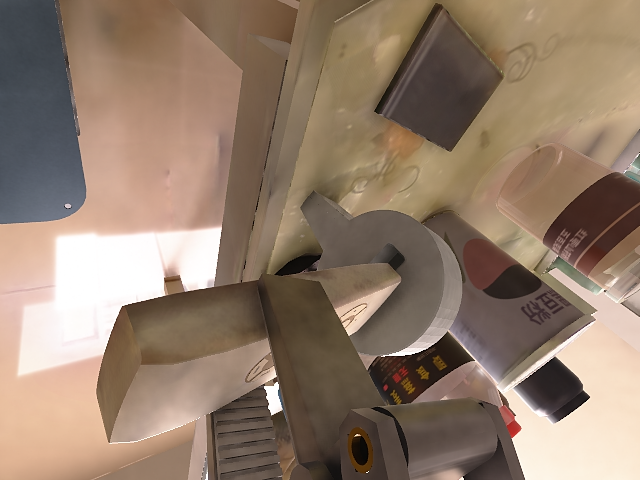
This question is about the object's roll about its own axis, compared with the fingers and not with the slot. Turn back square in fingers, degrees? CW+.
-2°

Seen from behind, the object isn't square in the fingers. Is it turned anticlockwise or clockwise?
clockwise

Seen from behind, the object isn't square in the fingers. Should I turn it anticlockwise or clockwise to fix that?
anticlockwise

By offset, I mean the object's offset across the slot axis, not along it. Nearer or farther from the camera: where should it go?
farther

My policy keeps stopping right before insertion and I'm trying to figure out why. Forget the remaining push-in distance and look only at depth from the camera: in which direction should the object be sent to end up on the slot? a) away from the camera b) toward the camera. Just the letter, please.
a

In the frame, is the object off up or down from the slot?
down

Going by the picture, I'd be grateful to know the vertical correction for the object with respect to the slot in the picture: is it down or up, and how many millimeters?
Up, 10.7 mm

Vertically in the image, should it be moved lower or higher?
Higher

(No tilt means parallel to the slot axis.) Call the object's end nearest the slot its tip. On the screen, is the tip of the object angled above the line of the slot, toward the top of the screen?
Yes

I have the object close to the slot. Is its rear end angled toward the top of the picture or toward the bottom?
Bottom

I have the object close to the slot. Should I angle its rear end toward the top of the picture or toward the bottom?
Top

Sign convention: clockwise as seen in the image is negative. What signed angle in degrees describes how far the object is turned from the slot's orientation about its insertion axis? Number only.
-2
